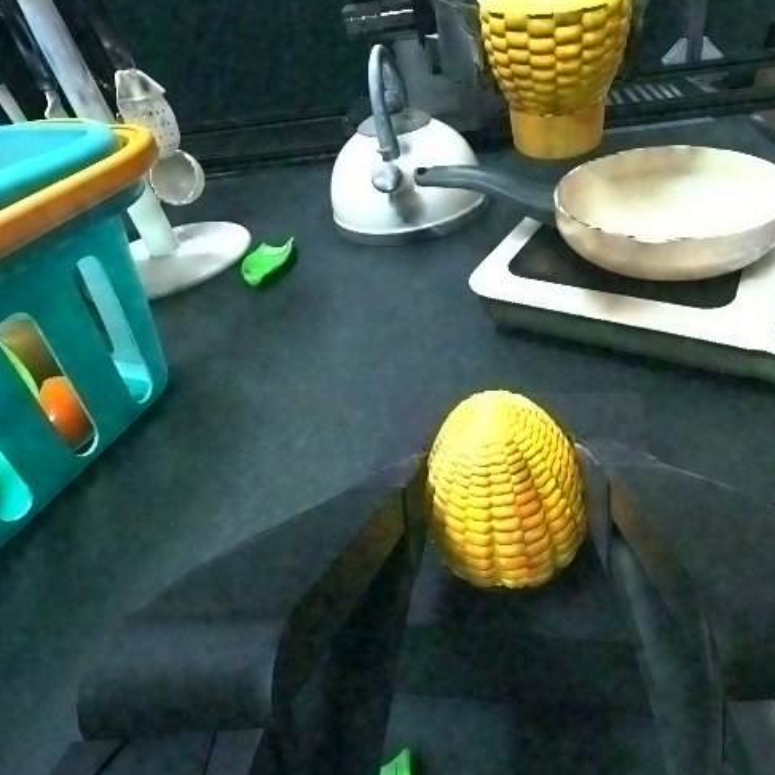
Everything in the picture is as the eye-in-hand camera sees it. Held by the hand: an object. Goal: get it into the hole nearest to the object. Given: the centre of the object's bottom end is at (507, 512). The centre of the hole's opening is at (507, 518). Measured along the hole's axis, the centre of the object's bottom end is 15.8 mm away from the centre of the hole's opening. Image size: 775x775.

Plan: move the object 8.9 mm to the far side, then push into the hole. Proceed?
Yes. It's already straight, so go ahead.
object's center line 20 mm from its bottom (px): (499, 462)
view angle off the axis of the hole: 33.6°
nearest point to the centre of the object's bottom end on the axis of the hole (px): (502, 482)
